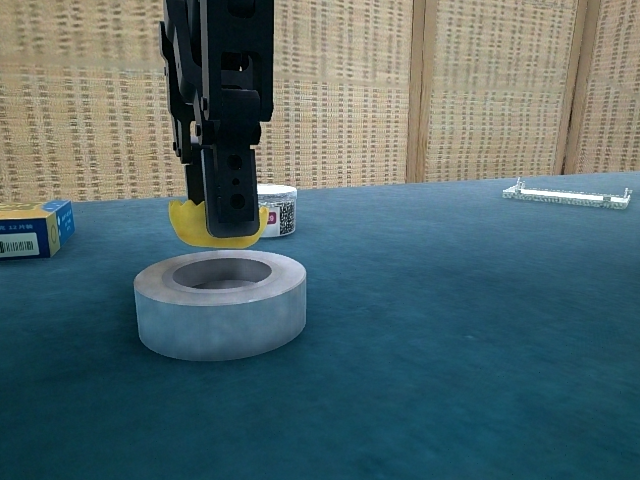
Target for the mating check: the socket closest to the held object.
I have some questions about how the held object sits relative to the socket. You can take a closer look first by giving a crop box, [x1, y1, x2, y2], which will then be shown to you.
[130, 180, 300, 350]
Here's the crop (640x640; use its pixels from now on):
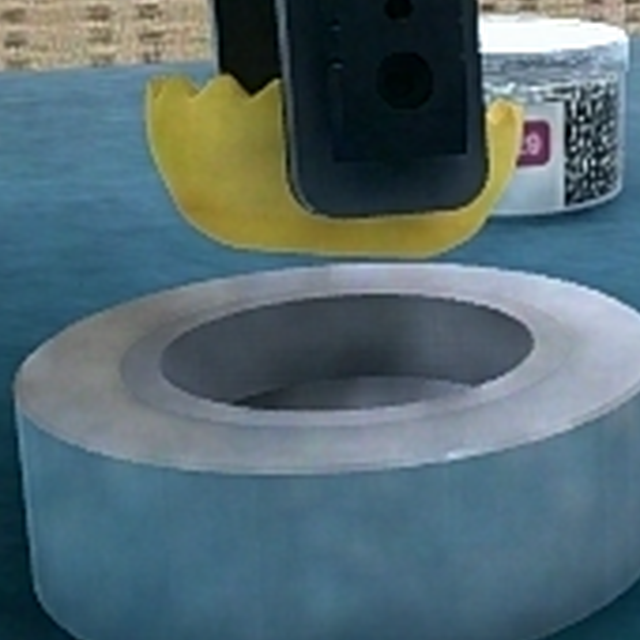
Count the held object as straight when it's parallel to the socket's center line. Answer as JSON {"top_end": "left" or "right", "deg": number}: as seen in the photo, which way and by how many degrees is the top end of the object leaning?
{"top_end": "right", "deg": 6}
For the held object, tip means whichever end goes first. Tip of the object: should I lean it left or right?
Right.
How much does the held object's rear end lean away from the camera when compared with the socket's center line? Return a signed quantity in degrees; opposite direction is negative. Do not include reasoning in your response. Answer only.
+13
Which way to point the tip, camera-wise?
Away from the camera.
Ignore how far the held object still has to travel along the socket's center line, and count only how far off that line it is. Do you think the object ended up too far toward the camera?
No
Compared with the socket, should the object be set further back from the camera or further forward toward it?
Further forward
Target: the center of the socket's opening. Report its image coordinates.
[350, 346]
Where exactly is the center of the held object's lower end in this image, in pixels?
[330, 251]
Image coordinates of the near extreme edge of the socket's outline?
[354, 410]
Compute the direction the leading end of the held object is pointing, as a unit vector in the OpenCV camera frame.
[-0.06, 1.00, 0.00]
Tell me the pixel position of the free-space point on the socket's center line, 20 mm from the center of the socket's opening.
[343, 194]
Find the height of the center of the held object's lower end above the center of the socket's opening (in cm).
1.1 cm
